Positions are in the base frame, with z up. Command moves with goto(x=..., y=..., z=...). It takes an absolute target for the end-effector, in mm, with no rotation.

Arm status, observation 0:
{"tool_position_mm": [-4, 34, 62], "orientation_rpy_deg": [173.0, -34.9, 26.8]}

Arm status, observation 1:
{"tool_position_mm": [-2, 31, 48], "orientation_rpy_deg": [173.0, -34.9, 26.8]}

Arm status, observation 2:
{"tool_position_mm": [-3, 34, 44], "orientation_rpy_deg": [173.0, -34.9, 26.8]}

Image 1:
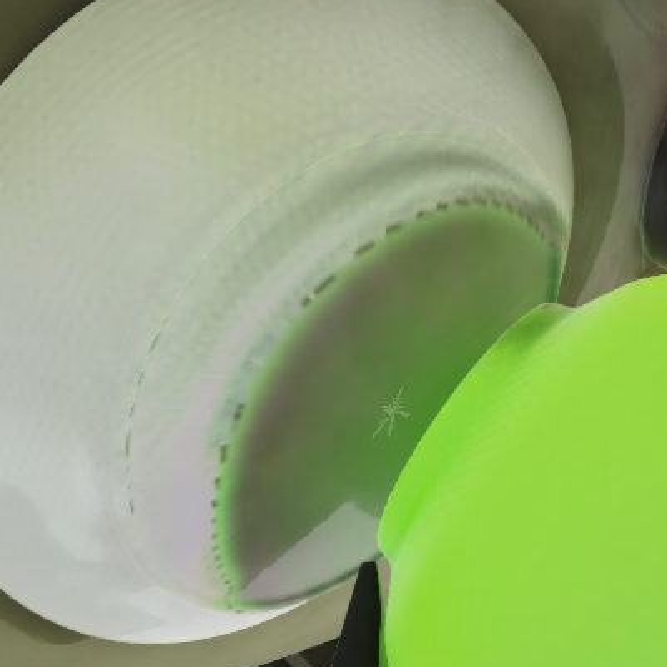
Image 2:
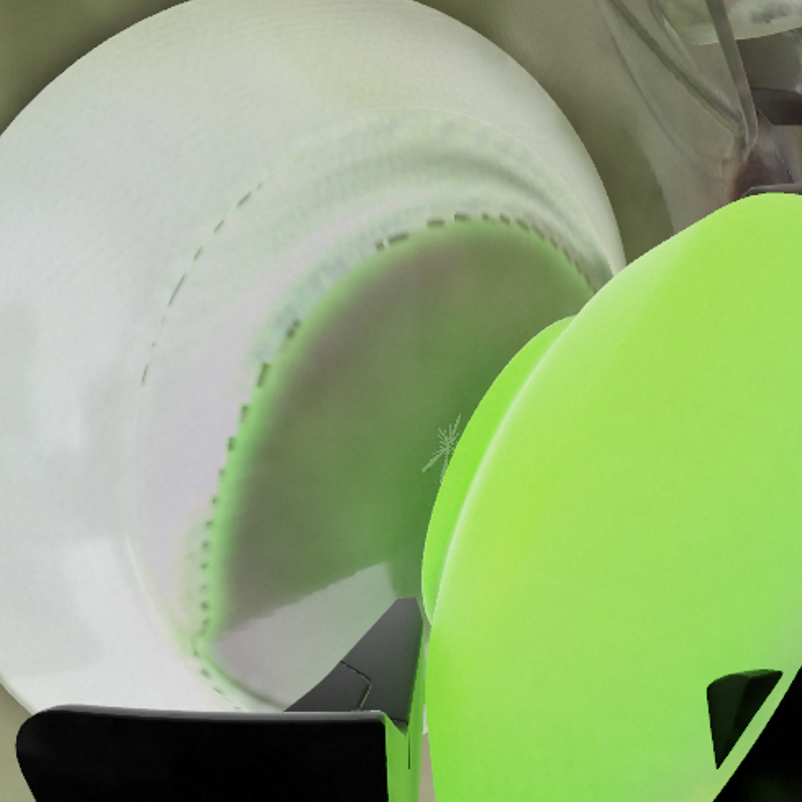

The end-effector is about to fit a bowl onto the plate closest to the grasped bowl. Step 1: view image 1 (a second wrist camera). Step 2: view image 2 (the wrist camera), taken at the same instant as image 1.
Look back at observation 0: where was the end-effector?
[-4, 34, 62]
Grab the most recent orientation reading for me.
[173.0, -34.9, 26.8]
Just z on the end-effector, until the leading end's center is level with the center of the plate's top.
goto(x=-3, y=34, z=32)
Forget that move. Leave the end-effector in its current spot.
goto(x=-3, y=34, z=44)
